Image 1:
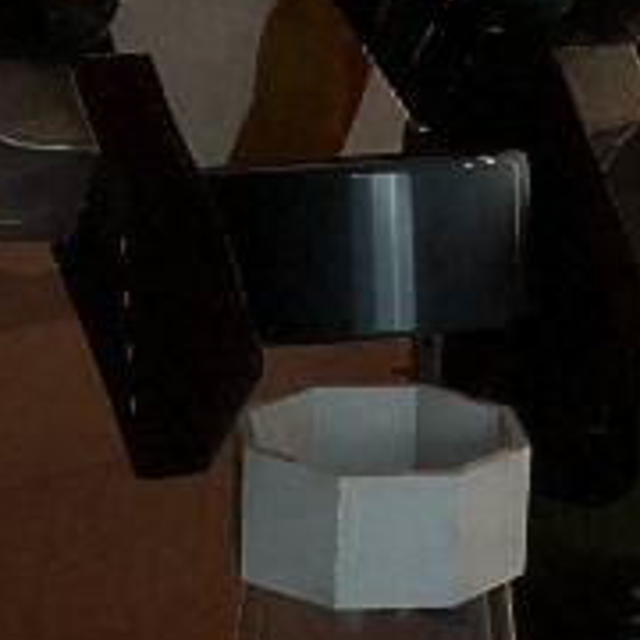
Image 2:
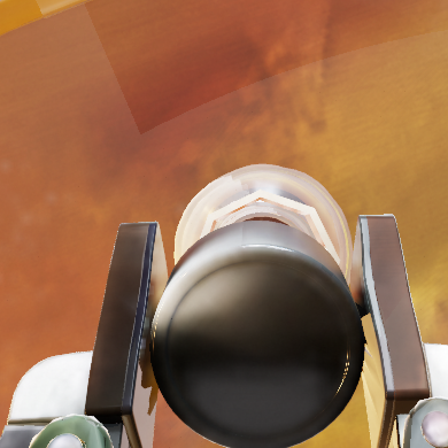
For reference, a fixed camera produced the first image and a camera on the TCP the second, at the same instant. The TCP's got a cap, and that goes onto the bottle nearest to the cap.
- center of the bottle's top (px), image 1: (383,426)
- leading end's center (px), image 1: (362,329)
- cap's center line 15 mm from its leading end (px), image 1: (350,181)
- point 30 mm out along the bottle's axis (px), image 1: (395,135)
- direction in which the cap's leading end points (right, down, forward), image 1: [0.06, 0.99, 0.12]
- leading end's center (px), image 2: (257,311)
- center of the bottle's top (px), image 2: (263,265)
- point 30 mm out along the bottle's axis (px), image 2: (266,273)
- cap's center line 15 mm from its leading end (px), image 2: (257,344)
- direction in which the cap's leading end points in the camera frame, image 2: [-0.06, -0.11, 0.99]
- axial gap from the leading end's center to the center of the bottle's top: 7.6 mm
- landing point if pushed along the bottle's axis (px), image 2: (257,307)
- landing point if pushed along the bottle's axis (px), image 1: (360,401)
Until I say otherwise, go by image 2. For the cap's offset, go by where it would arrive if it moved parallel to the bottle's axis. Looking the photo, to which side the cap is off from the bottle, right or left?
Left
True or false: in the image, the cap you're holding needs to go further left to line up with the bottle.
False
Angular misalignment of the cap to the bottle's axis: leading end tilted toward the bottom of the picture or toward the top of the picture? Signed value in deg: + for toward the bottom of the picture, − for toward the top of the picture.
-15
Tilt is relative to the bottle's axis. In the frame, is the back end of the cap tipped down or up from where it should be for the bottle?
down
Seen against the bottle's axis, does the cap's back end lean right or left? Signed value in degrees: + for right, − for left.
0
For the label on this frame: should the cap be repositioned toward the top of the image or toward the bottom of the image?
Top
